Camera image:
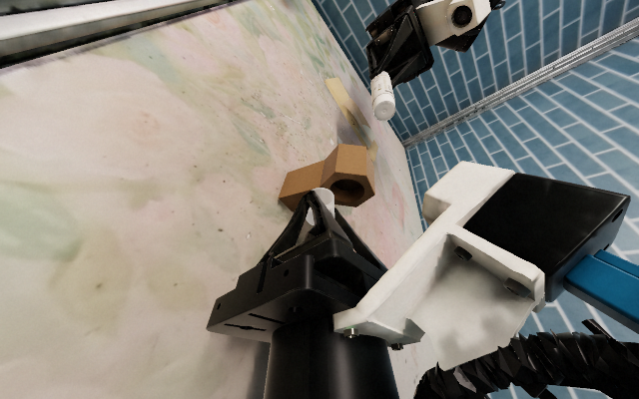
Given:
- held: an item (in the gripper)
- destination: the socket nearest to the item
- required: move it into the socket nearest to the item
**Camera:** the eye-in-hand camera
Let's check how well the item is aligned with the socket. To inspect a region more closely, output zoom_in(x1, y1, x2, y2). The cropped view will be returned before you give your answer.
zoom_in(260, 120, 400, 260)
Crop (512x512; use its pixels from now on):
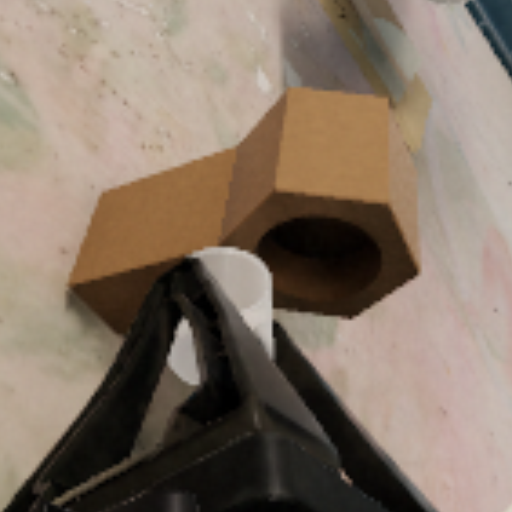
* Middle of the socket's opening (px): (317, 261)
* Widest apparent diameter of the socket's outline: 127 px
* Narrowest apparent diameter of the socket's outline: 84 px
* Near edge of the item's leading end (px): (223, 246)
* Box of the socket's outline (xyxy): [254, 216, 382, 300]
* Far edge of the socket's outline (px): (309, 299)
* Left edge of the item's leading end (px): (172, 280)
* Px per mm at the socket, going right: 4.1
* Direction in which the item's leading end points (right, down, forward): [0.02, -0.72, 0.70]
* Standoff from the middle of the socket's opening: 2.2 mm
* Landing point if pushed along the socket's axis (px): (223, 276)
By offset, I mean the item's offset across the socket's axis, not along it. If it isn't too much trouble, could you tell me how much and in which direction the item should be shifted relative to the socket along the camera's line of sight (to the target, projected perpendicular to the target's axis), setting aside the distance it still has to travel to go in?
10.9 mm toward the camera
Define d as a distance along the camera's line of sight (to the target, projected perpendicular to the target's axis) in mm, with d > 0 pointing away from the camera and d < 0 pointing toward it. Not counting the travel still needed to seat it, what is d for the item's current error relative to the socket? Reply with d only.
10.9
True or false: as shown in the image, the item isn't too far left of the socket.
False
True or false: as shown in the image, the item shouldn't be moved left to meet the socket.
True
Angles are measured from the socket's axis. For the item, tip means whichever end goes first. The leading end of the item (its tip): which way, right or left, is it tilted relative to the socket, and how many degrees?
Left, 7°
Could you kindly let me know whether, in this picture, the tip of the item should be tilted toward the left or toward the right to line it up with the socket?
The tip should be tilted toward the right.
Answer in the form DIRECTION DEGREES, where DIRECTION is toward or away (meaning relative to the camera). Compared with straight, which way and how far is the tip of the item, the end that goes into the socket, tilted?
away 6
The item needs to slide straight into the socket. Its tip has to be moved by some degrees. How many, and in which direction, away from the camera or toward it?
6 degrees, toward the camera.
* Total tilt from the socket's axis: 9°
